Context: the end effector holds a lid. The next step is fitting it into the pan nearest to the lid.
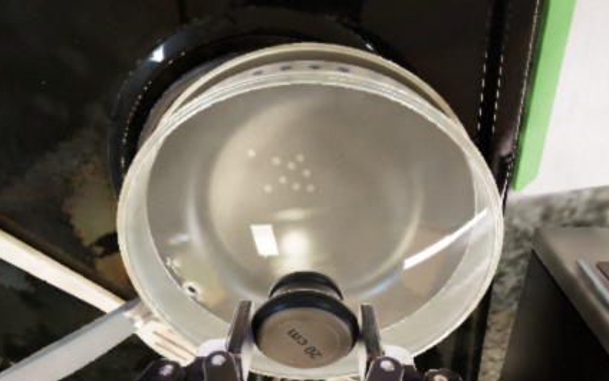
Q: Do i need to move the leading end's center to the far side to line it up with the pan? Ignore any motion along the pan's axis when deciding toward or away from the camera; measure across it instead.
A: yes
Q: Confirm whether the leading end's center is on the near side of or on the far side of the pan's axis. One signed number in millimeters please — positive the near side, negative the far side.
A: 3.5
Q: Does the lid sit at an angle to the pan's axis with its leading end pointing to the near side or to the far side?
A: near side
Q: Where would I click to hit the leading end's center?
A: (308, 240)
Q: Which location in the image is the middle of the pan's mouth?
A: (308, 237)
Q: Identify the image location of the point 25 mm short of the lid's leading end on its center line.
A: (307, 266)
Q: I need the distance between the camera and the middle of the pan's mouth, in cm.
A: 25.3 cm
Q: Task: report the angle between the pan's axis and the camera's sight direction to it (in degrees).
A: 32.3
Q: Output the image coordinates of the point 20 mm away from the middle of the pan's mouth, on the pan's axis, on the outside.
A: (307, 256)
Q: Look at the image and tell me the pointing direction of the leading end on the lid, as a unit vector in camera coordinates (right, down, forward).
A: [0.04, -0.68, 0.73]
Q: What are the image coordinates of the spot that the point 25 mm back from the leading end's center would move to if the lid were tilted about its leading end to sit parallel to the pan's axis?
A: (307, 264)
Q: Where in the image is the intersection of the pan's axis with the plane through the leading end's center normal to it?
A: (308, 245)
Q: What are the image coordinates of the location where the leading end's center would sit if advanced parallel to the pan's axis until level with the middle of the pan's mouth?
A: (308, 233)
